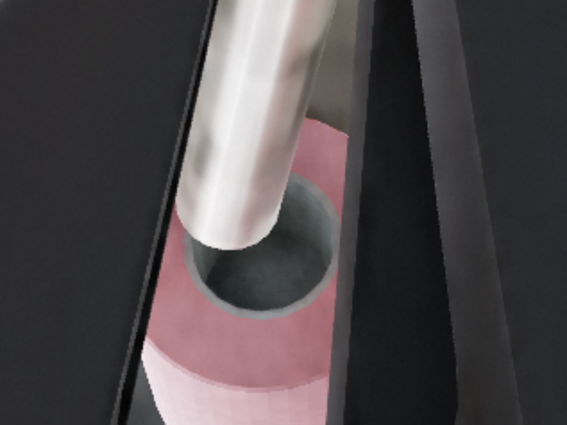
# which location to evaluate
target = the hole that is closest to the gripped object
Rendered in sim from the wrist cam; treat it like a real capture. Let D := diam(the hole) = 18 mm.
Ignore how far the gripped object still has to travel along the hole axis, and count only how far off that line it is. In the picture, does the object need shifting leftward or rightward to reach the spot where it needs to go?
It needs shifting rightward.
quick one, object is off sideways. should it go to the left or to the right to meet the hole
to the right
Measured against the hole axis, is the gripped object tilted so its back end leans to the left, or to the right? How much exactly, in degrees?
11° right
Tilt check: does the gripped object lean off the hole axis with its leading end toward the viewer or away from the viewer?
toward
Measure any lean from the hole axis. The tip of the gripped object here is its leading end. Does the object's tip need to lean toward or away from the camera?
It needs to lean away from the camera.
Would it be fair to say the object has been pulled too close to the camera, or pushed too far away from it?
pushed
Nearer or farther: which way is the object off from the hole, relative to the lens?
Farther
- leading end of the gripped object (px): (226, 209)
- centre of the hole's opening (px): (263, 241)
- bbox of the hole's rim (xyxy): [192, 176, 333, 310]
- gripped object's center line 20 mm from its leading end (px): (247, 114)
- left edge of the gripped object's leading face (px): (174, 211)
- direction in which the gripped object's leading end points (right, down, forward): [-0.18, 0.71, 0.68]
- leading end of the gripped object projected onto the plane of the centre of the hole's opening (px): (230, 238)
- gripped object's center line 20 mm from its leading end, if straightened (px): (215, 131)
